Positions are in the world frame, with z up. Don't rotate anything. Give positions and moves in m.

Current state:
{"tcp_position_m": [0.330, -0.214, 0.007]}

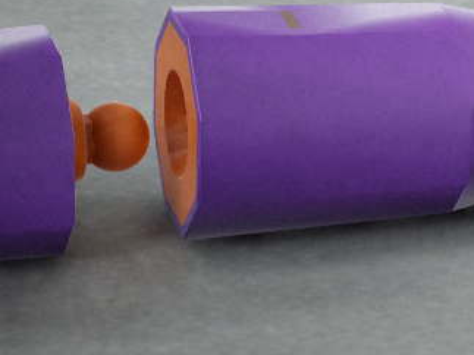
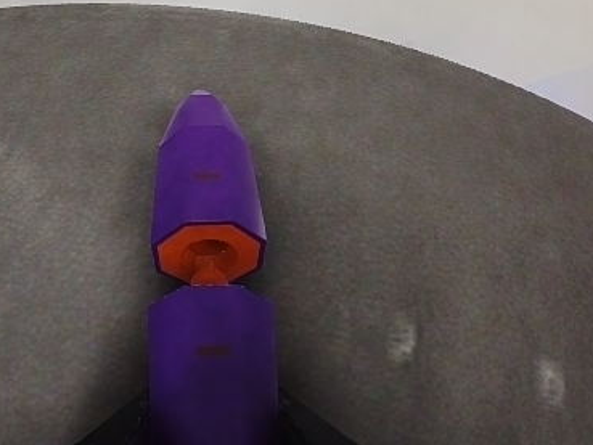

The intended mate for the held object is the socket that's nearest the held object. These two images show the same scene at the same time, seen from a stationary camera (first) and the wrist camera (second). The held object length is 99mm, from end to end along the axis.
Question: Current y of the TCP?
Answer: -0.214
